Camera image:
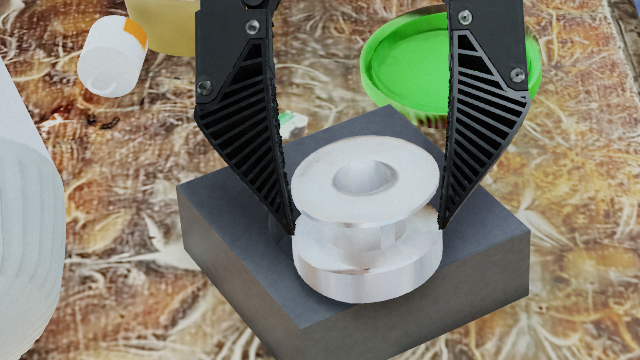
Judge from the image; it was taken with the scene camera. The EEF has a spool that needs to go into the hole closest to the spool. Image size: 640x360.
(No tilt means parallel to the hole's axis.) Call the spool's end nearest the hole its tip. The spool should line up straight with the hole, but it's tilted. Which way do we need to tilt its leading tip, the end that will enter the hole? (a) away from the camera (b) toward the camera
a
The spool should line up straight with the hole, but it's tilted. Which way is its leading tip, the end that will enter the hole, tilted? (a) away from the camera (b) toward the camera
b
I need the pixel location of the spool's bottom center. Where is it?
(365, 254)
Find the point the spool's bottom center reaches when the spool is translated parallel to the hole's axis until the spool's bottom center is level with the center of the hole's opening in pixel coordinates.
(365, 264)
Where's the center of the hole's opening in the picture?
(338, 222)
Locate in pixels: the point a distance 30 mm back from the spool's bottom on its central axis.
(361, 180)
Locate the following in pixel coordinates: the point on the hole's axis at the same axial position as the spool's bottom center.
(337, 211)
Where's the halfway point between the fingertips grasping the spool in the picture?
(367, 254)
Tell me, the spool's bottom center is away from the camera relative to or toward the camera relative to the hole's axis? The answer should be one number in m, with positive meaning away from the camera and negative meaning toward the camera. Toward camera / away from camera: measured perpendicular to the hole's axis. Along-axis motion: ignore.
-0.0240
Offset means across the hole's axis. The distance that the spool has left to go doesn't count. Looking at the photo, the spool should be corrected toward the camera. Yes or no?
No
